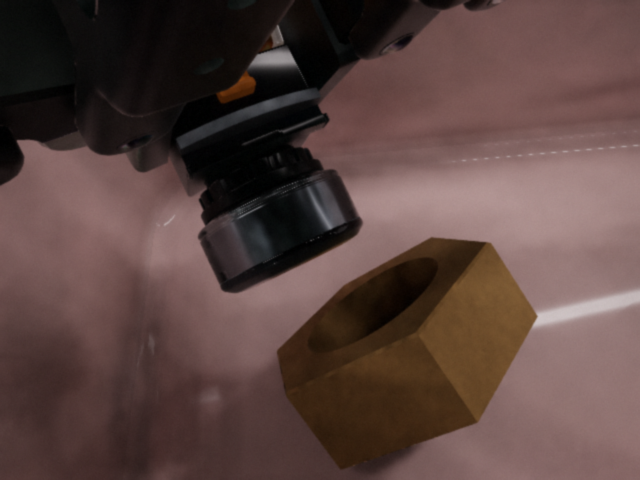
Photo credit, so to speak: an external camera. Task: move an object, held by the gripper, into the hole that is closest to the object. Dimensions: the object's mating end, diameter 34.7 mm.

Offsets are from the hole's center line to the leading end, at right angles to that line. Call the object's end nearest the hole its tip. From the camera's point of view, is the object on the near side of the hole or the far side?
The near side.
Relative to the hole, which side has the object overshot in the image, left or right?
Left
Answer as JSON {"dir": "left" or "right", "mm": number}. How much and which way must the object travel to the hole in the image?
{"dir": "right", "mm": 9.2}
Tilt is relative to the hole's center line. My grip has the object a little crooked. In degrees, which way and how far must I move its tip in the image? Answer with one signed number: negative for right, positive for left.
-9°
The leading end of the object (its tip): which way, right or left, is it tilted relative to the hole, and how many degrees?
Left, 9°
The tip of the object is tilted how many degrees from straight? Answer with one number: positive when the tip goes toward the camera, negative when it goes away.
+8°
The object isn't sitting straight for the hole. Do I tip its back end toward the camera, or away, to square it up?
Toward
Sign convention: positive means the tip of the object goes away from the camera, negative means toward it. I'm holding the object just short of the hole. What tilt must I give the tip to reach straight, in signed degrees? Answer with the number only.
8
